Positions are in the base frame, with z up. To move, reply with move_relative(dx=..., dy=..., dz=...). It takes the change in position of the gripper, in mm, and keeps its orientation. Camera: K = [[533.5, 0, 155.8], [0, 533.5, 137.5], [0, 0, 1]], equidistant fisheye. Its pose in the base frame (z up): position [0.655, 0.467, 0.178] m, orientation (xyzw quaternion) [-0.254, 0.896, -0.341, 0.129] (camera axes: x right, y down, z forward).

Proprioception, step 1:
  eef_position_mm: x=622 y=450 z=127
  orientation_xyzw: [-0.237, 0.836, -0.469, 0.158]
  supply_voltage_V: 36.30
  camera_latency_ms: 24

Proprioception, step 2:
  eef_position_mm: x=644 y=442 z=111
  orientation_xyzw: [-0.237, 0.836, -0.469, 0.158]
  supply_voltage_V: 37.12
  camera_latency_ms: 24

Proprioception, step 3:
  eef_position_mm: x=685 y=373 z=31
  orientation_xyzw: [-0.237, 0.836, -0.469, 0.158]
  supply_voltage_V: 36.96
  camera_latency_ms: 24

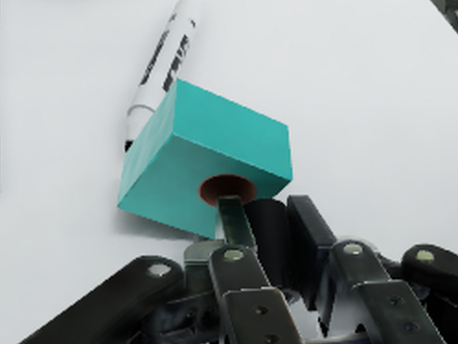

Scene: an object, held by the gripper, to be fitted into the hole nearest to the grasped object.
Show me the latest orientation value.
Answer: [-0.237, 0.836, -0.469, 0.158]

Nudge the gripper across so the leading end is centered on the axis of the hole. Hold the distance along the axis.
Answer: move_relative(dx=11, dy=6, dz=2)

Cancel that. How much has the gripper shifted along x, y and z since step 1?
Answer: x=63 y=-77 z=-96
